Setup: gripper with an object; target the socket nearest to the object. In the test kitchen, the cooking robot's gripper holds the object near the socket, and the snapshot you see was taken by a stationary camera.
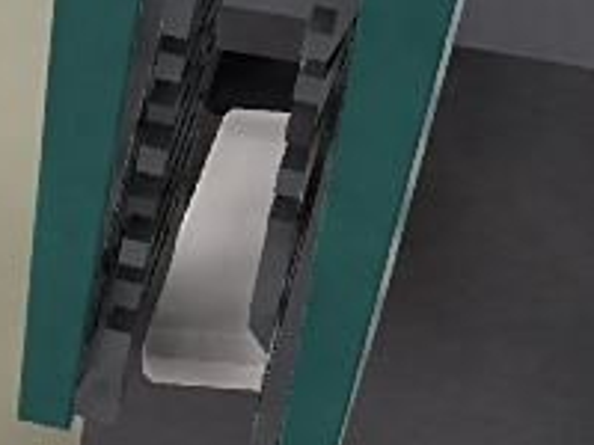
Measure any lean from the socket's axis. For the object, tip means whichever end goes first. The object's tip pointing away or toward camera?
away
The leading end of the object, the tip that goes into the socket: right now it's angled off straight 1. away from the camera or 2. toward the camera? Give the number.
1
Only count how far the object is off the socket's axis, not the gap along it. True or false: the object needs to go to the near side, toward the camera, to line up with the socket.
True
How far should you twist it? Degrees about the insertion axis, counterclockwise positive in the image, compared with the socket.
-7
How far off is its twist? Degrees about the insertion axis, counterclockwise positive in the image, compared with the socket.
+7
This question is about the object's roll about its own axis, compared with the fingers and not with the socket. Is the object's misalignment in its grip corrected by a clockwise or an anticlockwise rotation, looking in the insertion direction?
Clockwise
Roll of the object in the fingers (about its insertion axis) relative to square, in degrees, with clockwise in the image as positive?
-11°
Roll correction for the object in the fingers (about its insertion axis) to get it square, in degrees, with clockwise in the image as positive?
11°
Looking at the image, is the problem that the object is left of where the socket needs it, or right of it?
It's right of it.
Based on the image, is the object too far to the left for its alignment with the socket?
No
